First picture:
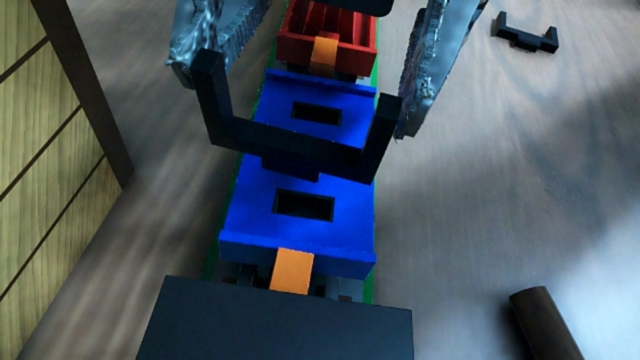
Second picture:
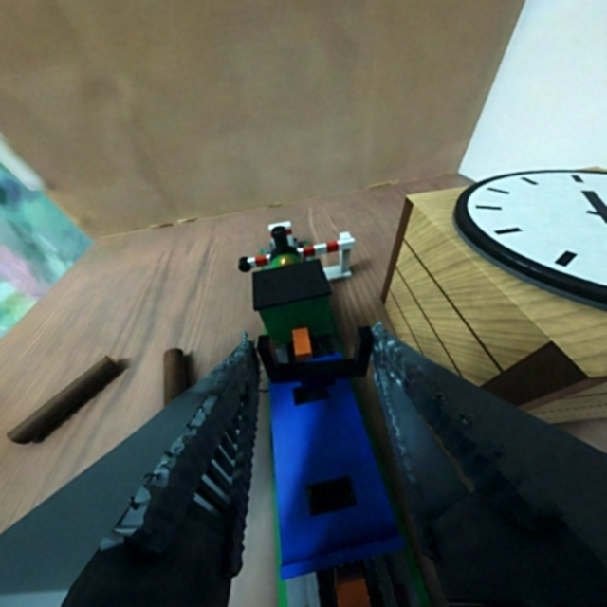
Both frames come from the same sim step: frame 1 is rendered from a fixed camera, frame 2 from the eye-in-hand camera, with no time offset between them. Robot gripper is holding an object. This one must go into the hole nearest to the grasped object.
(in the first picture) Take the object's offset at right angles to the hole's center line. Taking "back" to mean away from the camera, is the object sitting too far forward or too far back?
too far back
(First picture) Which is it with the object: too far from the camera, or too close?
Too far from the camera, 1 mm.
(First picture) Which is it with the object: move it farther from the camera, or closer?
Move it closer to the camera, 1 mm.
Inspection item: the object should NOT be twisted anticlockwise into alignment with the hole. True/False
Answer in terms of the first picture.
False
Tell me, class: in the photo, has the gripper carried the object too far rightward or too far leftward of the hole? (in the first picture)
It has carried it too far leftward.
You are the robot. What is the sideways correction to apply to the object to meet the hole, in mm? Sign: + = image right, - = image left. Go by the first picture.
+6 mm
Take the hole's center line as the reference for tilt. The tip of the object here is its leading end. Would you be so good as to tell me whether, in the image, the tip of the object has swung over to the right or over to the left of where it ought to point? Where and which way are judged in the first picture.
It has swung 2.4° over to the right.
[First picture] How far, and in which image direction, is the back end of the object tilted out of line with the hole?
2.4° to the left
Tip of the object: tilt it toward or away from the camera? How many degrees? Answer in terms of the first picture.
Toward, 7.7°
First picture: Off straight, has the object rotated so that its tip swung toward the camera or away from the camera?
Away from the camera
